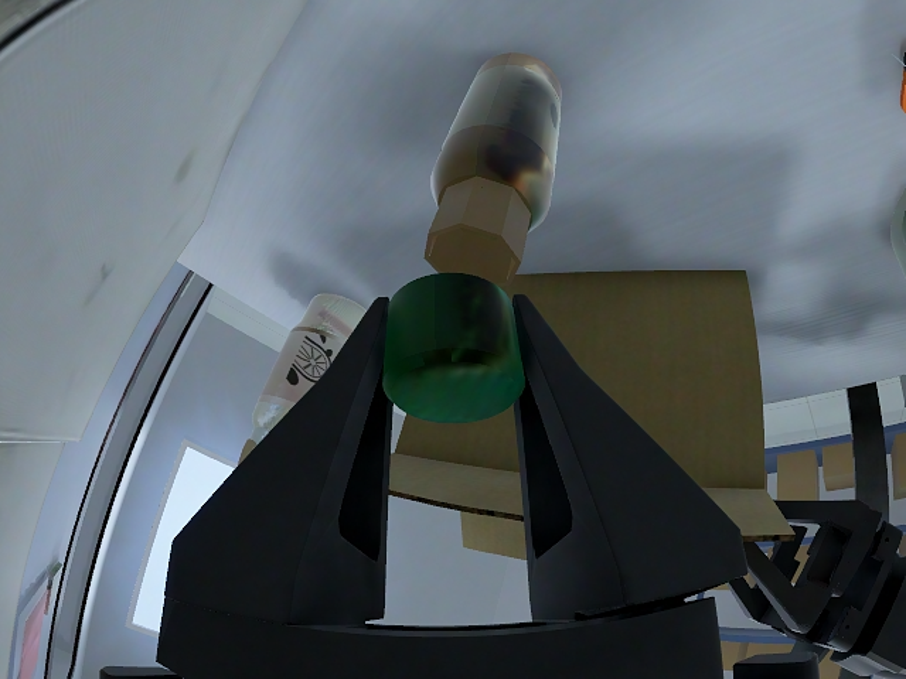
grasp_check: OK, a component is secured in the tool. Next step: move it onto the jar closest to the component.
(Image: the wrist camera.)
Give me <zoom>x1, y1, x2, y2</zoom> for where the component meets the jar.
<zoom>310, 130, 590, 410</zoom>
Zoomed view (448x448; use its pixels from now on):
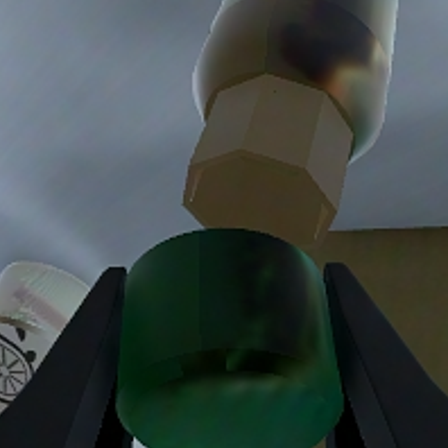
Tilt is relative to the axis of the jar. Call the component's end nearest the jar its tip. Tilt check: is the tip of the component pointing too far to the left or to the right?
left
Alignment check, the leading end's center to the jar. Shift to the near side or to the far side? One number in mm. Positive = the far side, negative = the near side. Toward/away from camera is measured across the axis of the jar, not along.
-4
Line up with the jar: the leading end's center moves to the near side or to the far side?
Near side
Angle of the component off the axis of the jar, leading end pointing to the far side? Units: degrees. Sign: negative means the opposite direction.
11
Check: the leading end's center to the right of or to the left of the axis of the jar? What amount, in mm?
Left, 1 mm
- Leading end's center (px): (224, 298)
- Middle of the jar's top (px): (257, 208)
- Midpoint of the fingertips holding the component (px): (225, 289)
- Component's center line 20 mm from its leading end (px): (227, 407)
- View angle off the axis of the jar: 52 degrees
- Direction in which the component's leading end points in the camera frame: [-0.02, -0.80, 0.60]
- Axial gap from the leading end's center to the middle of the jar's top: 16 mm
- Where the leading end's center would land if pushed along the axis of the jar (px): (248, 221)
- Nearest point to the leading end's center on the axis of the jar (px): (233, 287)
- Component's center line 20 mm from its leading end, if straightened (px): (190, 413)
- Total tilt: 18 degrees
